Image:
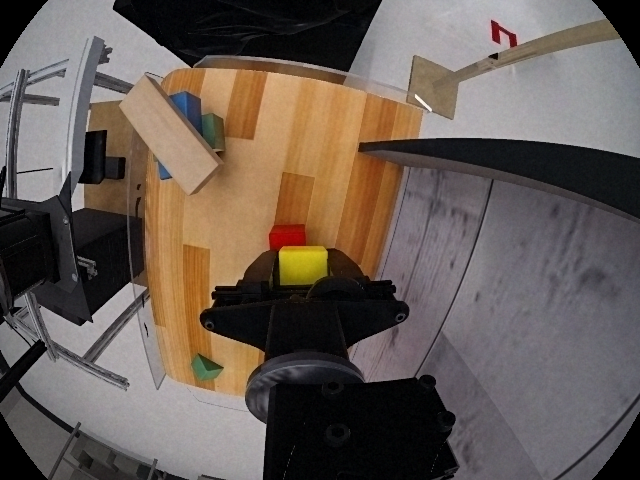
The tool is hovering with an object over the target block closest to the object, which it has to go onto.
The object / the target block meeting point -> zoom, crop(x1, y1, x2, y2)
crop(240, 210, 340, 310)
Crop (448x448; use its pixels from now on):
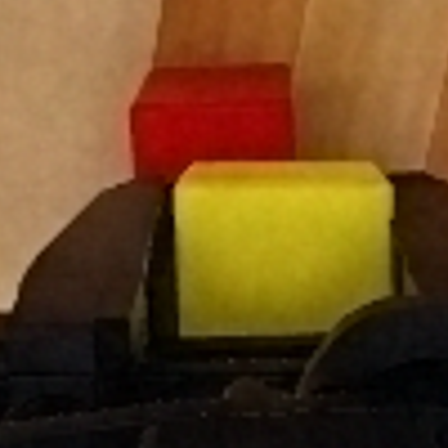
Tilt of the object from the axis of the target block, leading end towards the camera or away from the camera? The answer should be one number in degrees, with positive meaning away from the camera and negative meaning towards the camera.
14
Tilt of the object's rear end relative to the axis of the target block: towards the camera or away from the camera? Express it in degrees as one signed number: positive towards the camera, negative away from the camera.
14
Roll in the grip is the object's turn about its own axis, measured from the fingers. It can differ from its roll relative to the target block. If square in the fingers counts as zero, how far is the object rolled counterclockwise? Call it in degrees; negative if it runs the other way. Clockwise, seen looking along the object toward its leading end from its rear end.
-2
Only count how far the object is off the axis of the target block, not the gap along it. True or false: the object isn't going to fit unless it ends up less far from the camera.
True
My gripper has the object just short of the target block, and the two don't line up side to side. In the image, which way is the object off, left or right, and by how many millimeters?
Right, 12.2 mm
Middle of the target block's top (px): x=214, y=180
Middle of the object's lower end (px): x=282, y=252
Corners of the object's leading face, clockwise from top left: x=188, y=162, x=374, y=161, x=373, y=338, x=191, y=340
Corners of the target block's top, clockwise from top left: x=127, y=106, x=293, y=100, x=298, y=251, x=140, y=256
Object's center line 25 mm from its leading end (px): x=284, y=282
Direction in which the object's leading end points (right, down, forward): [-0.08, -0.07, 0.99]
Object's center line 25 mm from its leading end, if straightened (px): x=284, y=323
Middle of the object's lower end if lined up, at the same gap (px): x=207, y=236
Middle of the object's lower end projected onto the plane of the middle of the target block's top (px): x=280, y=195
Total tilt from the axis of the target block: 14°
